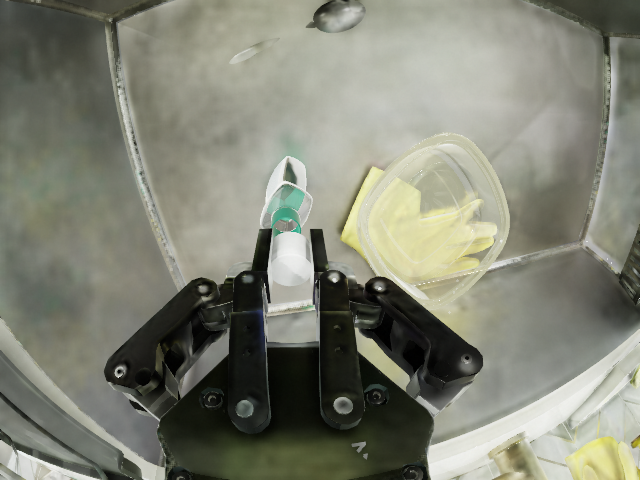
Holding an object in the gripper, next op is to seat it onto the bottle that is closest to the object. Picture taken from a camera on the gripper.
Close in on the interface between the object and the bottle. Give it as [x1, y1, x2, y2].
[240, 190, 350, 300]
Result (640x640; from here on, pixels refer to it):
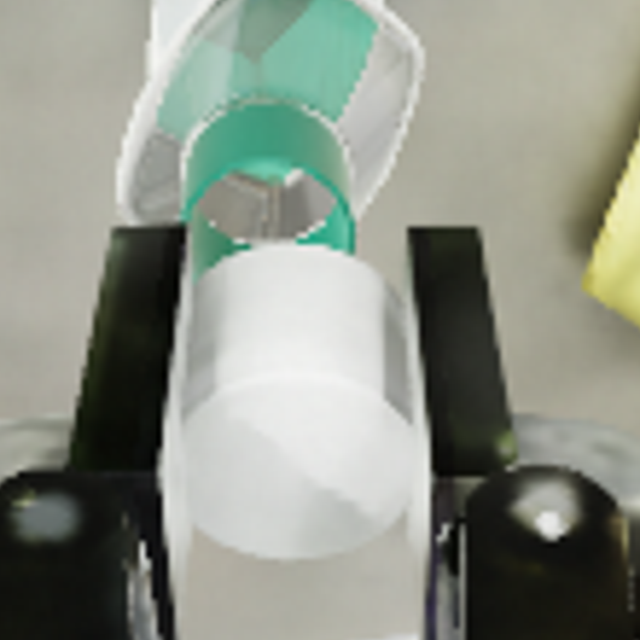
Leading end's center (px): (290, 340)
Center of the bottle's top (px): (267, 239)
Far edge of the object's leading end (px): (292, 429)
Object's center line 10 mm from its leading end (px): (292, 408)
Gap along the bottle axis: 31.1 mm
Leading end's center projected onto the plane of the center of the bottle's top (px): (285, 200)
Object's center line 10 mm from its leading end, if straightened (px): (293, 395)
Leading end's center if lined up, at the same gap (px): (269, 383)
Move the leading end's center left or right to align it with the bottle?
Left
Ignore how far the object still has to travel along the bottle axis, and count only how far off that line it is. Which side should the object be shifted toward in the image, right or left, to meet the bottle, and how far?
Left, 2.2 mm
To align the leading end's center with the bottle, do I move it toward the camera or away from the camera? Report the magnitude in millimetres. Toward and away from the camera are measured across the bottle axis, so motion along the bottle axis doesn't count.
4.8 mm away
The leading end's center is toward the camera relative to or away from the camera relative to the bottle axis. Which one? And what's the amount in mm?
4.8 mm toward
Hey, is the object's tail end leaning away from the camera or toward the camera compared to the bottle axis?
Away
